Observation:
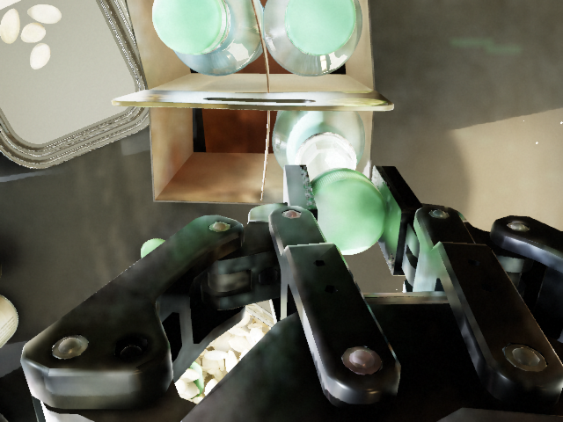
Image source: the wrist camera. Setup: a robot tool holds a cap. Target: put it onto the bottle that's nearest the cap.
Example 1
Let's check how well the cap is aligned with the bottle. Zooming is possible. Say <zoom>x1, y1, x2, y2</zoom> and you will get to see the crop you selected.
<zoom>260, 110, 410, 260</zoom>
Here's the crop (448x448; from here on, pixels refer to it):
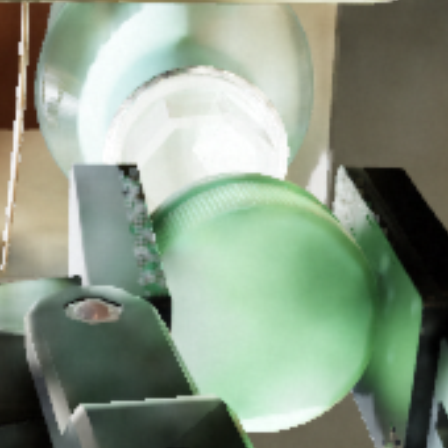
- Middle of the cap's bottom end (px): (234, 275)
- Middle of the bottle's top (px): (204, 188)
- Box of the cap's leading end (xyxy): [127, 170, 339, 377]
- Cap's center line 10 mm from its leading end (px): (249, 299)
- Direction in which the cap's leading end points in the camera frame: [-0.05, -0.28, 0.96]
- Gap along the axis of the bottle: 26.5 mm
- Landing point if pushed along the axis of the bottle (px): (214, 214)
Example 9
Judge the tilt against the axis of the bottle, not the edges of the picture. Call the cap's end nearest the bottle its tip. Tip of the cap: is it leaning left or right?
Left.
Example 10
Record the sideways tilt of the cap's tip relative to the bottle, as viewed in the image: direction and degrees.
Left, 5°
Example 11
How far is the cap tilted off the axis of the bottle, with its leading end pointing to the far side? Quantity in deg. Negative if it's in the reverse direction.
1
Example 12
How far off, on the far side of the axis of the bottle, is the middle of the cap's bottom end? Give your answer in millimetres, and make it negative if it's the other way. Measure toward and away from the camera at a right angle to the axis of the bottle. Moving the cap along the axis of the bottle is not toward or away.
3.9
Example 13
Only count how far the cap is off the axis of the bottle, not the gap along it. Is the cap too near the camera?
No
